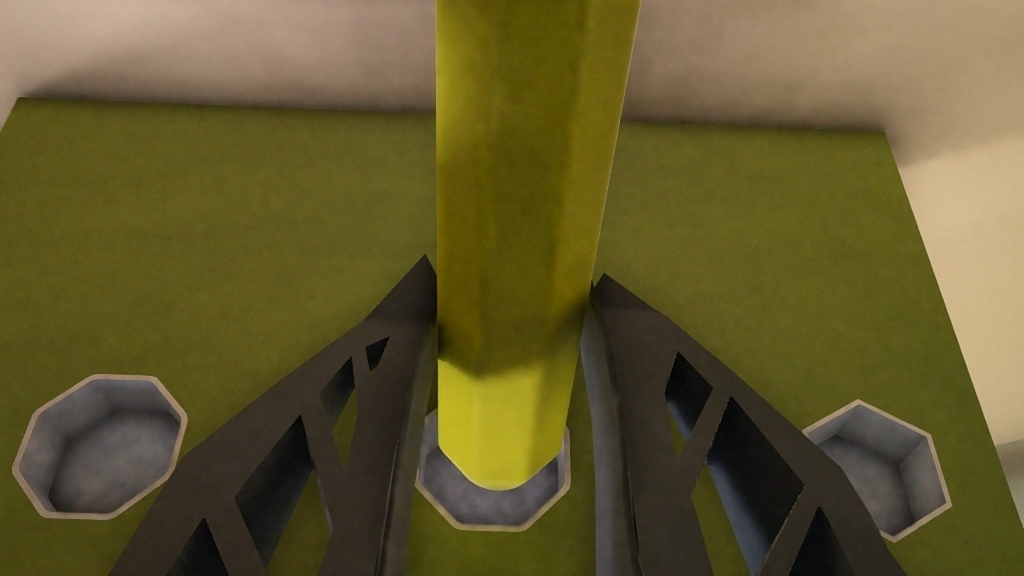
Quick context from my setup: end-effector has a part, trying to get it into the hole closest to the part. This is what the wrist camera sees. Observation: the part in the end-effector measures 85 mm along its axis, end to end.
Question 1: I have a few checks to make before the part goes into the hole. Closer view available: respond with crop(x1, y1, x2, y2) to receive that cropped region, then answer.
crop(240, 16, 800, 576)
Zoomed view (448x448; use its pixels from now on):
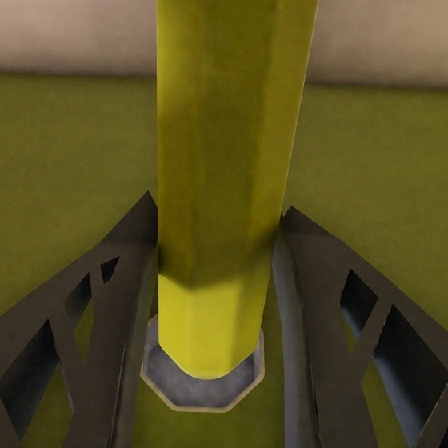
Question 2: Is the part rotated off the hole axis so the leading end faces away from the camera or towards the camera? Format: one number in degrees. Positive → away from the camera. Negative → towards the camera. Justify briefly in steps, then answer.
Leading end at [206, 350]
50 mm back along its center line: [224, 143]
If it were straight, that would be at [216, 180]
The difference has a component of 40.2 px away from the camera
At about 5.83 px/mm, that's 40.2 / 5.83 = 6.9 mm
Its tail end leans asin(6.9 / 50) = 8° that way, so its leading end points towards the camera
So: -8
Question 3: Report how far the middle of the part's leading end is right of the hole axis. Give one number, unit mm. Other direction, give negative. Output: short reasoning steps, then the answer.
Leading end at [206, 350], hole at [202, 351]
Gap along the axis ≈ 0.8 mm
Pushed straight in, it lands at [206, 352]
Its miss has a component of 4.3 px right
Scale that way ≈ 5.34 px/mm
Offset = 4.3 / 5.34 = 0.8 mm
So: 0.8
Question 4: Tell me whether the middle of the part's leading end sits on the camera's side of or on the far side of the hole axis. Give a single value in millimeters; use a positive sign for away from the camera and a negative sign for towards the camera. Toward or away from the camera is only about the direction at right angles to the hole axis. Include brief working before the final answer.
Leading end at [206, 350], hole at [202, 351]
Gap along the axis ≈ 0.8 mm
Pushed straight in, it lands at [206, 352]
Its miss has a component of 1.2 px towards the camera
Scale that way ≈ 4.94 px/mm
Offset = 1.2 / 4.94 = 0.2 mm
So: -0.2
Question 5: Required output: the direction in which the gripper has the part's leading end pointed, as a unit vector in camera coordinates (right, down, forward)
[-0.06, 0.69, 0.72]
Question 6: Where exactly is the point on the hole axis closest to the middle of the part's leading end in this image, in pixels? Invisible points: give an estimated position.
[202, 349]
